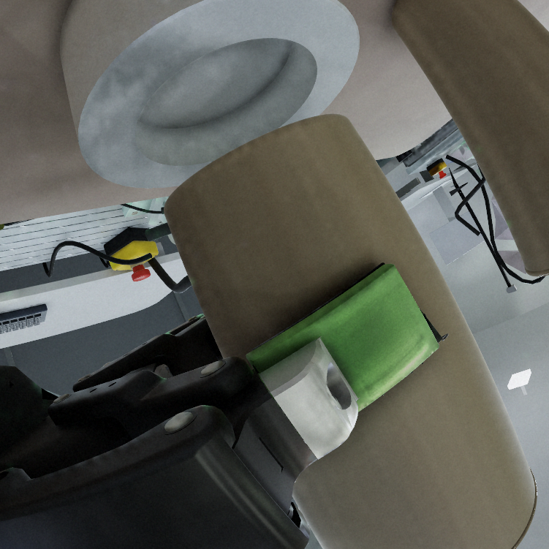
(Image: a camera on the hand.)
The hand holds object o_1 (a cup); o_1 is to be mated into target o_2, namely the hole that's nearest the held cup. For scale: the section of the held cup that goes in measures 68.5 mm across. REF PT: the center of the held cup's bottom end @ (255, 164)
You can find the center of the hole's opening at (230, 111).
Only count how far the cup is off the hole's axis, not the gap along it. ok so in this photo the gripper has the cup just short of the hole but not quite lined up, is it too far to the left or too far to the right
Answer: too far to the left
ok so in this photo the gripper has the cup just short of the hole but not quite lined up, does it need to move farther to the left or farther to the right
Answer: farther to the right
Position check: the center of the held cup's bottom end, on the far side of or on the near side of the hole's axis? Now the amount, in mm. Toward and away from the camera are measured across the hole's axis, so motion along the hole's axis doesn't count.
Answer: 2.8 mm to the near side
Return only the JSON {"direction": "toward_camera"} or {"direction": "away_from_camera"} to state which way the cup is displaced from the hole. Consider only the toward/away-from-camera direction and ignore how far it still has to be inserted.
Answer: {"direction": "toward_camera"}
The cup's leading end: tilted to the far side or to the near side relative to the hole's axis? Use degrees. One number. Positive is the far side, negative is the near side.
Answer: -10
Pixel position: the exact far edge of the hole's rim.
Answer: (248, 146)
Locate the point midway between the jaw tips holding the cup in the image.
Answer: (369, 277)
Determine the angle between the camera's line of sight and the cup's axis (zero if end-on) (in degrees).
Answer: 79
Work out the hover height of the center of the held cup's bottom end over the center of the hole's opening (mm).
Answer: 23.3
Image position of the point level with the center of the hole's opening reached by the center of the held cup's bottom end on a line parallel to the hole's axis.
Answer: (226, 108)
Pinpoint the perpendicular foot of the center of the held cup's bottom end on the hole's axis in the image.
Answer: (258, 166)
